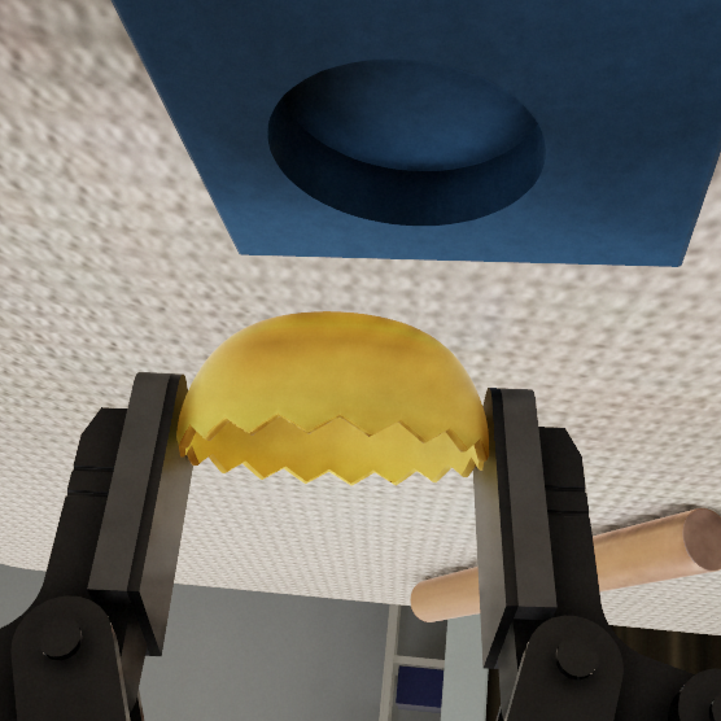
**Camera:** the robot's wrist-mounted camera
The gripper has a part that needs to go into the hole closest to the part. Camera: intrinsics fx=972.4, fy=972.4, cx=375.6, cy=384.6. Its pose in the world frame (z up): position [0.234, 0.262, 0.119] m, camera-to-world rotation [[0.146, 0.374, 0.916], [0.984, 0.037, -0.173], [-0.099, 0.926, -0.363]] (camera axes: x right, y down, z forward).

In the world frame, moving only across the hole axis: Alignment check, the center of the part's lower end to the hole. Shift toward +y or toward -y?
+y
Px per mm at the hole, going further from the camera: 3.4
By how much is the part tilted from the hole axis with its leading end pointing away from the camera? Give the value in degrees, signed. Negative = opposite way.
-7
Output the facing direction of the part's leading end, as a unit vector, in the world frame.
[-0.13, -0.05, -0.99]
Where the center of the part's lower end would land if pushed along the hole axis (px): [361, 149]
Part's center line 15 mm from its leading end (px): [334, 425]
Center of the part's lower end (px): [338, 333]
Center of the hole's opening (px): [405, 153]
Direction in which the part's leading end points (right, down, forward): [0.03, -0.97, 0.24]
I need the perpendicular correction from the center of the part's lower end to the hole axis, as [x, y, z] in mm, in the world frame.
[1.2, 7.5, 0.0]
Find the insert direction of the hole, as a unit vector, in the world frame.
[0.00, 0.00, -1.00]
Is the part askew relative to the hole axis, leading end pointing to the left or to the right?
Left
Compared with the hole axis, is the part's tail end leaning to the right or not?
Yes
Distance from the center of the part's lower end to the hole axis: 7.6 mm
